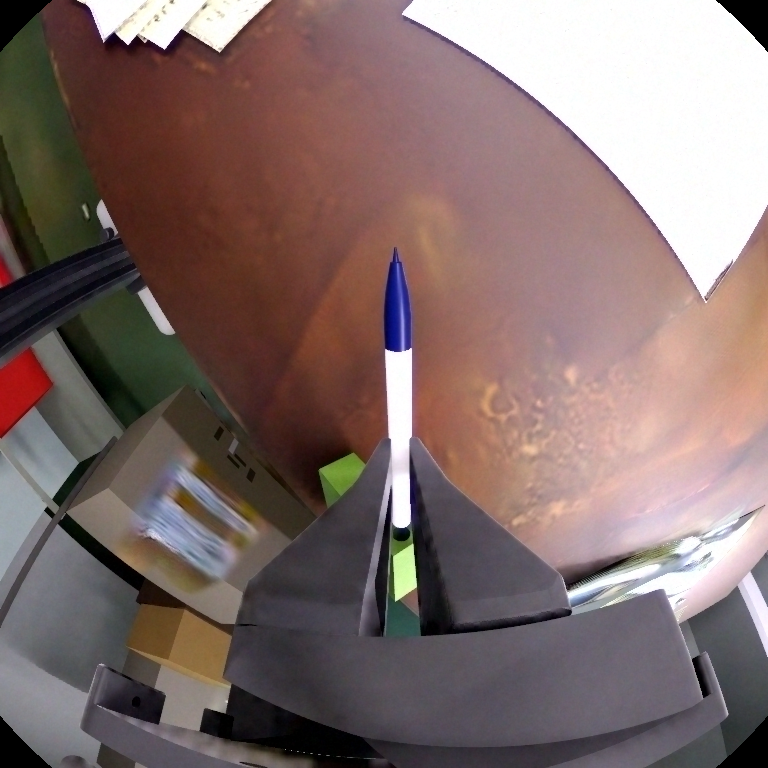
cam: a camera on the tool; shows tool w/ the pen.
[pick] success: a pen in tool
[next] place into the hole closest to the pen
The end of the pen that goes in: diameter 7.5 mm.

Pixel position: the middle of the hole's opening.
(401, 533)
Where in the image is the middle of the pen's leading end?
(401, 520)
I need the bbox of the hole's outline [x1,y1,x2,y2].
[391, 526, 410, 541]
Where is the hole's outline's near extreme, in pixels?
(401, 541)
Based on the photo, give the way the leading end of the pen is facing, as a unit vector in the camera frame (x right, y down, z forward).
[0.04, 0.86, 0.51]
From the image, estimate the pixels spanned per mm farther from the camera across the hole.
1.8
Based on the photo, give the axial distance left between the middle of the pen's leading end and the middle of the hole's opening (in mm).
15.0
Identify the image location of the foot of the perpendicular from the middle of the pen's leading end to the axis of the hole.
(401, 514)
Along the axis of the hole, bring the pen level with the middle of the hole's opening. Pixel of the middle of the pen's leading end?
(401, 539)
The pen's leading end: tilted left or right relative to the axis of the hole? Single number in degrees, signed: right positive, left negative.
0
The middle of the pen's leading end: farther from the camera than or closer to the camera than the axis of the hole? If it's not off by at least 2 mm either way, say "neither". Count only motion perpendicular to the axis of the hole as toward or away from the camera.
closer
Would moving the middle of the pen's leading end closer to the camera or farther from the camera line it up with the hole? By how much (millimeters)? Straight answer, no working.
3.1 mm farther
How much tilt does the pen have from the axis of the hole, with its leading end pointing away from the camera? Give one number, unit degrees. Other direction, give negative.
-1
